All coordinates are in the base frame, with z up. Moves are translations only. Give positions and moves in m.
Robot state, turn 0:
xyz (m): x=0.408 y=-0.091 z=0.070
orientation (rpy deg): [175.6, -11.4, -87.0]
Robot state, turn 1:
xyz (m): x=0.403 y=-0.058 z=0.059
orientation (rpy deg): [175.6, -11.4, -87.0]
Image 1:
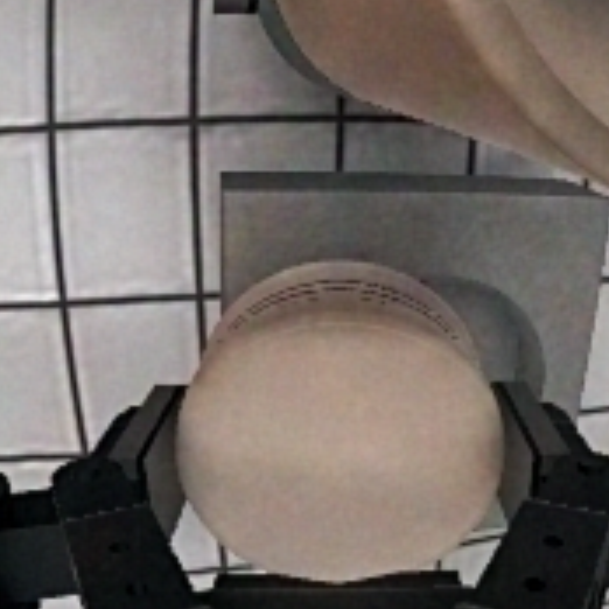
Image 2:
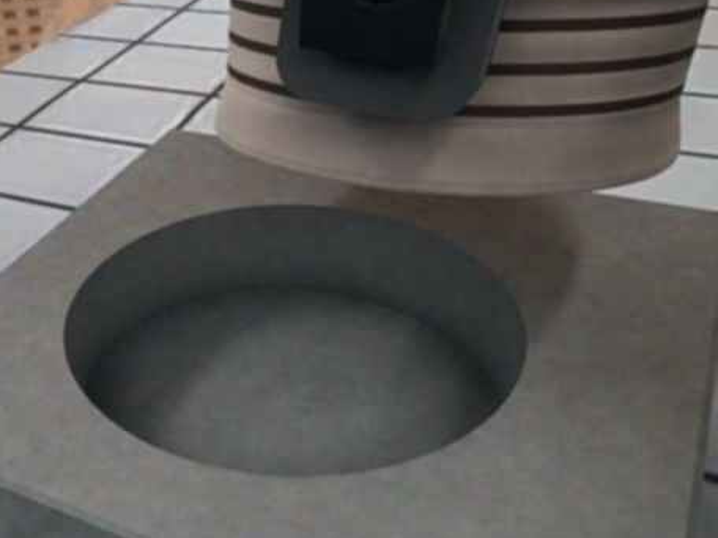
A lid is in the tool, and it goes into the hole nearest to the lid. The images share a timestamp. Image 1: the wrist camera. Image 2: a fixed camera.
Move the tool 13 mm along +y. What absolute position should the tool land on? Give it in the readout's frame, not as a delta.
x=0.403 y=-0.045 z=0.059
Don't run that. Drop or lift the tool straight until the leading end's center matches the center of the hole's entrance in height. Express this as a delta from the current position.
x=0.000 y=0.000 z=-0.018
